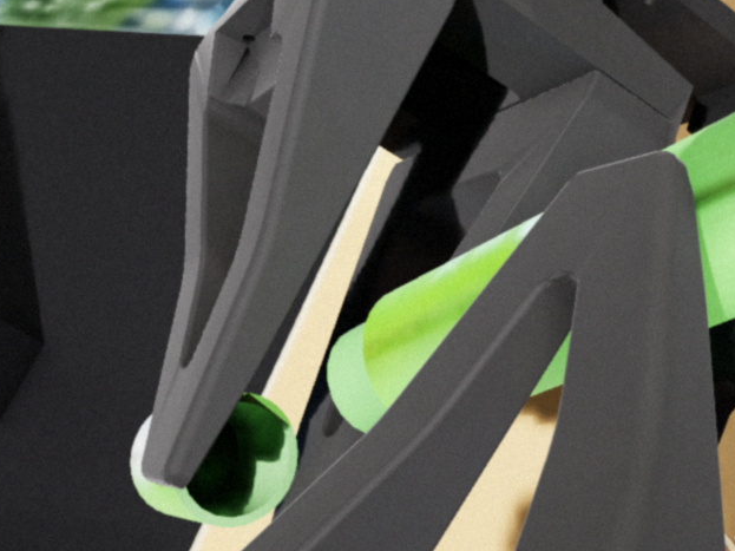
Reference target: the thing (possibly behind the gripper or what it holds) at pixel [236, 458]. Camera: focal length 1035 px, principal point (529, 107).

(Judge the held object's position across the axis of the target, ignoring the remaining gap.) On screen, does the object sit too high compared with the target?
Yes
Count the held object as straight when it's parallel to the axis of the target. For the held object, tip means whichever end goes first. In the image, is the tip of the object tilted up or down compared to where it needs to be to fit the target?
down
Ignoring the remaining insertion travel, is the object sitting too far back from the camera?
Yes.
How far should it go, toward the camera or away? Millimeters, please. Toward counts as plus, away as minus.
+9.3 mm
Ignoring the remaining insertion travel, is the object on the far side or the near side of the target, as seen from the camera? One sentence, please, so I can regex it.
It is on the far side.
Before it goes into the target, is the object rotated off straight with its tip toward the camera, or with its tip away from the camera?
It's rotated with its tip toward the camera.
